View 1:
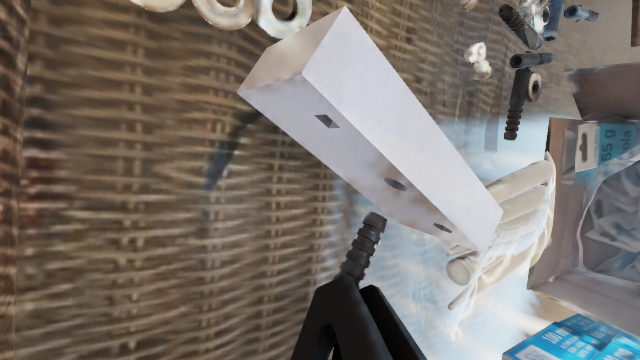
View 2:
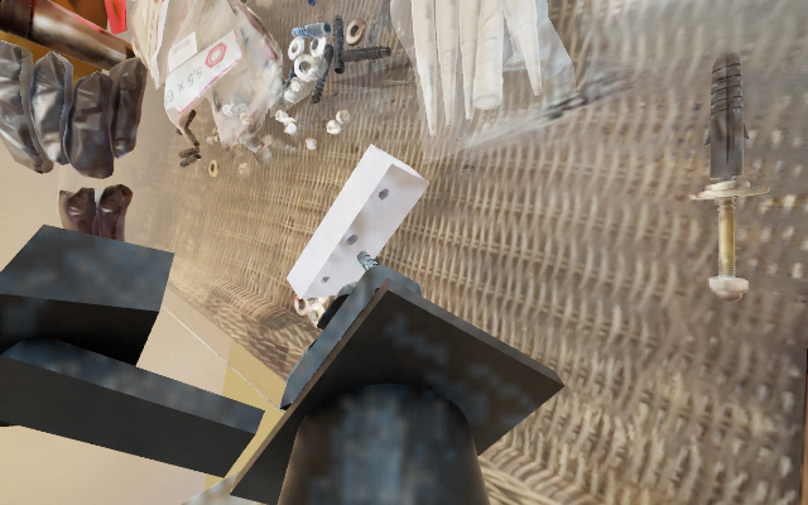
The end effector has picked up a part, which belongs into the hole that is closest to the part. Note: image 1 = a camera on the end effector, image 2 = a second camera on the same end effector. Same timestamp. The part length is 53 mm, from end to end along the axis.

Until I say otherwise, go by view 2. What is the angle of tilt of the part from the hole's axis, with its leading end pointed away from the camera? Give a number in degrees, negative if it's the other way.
+3
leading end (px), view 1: (378, 215)
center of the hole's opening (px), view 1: (395, 184)
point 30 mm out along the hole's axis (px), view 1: (358, 253)
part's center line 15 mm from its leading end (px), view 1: (361, 252)
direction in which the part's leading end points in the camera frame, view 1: [0.46, -0.86, 0.21]
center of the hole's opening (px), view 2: (352, 239)
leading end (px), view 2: (360, 254)
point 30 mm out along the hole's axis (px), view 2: (376, 268)
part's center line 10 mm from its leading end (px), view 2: (368, 264)
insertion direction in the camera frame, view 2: [-0.62, -0.66, 0.42]
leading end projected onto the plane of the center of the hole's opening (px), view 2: (349, 241)
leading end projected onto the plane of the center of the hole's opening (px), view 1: (396, 183)
